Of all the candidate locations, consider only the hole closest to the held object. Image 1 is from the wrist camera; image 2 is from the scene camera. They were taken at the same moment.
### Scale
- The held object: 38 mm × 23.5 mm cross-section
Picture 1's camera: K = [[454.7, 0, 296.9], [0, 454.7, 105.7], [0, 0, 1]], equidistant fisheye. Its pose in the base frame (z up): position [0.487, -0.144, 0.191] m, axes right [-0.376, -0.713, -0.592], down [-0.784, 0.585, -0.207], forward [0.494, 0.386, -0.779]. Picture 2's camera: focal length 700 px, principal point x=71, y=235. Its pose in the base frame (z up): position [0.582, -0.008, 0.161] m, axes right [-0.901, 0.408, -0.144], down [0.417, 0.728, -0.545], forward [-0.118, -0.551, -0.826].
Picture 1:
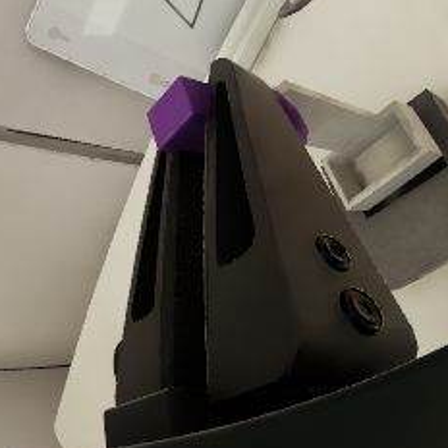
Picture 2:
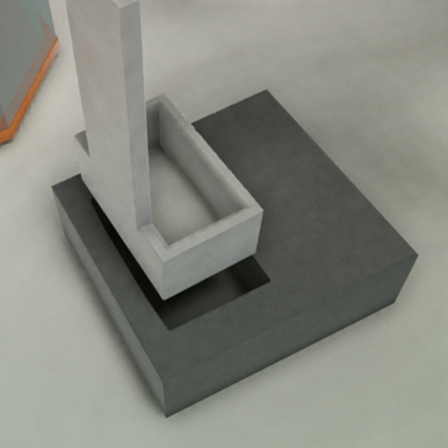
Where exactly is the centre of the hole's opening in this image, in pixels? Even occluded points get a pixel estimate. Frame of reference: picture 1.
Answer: x=391, y=166
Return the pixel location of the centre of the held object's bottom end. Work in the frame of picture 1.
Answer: x=389, y=159
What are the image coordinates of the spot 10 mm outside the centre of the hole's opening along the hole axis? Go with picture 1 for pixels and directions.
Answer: x=380, y=164
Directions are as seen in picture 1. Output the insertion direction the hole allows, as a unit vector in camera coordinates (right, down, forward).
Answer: [0.59, 0.21, 0.78]
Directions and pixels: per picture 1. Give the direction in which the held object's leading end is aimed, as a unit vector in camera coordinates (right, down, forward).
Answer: [0.60, 0.18, 0.78]
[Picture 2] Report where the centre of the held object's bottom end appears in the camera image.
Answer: x=164, y=213
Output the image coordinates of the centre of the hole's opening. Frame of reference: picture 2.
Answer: x=174, y=238
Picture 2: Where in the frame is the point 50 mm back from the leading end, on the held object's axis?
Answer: x=160, y=44
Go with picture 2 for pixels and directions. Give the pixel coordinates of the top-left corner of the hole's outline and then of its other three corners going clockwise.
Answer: x=87, y=200, x=180, y=157, x=271, y=281, x=166, y=332
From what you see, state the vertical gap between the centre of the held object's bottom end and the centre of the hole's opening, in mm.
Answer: 6.7 mm
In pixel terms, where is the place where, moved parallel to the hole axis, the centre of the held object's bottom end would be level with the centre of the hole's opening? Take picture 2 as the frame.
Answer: x=165, y=229
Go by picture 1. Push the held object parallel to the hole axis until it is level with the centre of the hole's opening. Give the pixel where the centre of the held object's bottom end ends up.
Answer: x=396, y=161
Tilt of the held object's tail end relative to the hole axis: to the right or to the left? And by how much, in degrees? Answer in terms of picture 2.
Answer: Right, 1°
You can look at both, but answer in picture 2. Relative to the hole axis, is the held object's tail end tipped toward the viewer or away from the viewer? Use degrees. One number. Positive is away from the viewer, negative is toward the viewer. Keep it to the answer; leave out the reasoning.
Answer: 0
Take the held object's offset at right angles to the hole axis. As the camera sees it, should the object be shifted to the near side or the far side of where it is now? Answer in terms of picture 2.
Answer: the near side
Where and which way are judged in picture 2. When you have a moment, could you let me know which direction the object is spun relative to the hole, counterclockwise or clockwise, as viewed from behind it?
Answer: Counterclockwise
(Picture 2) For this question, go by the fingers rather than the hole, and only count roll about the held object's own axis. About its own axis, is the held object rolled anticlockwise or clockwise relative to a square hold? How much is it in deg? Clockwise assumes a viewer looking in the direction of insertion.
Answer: Anticlockwise, 1°
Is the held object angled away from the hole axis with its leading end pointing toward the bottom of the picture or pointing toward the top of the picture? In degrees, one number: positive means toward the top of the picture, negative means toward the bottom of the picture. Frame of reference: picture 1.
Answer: +1
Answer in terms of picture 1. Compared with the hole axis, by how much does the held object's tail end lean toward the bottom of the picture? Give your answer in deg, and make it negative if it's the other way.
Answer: +1
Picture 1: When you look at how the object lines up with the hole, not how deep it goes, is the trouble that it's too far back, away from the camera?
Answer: No
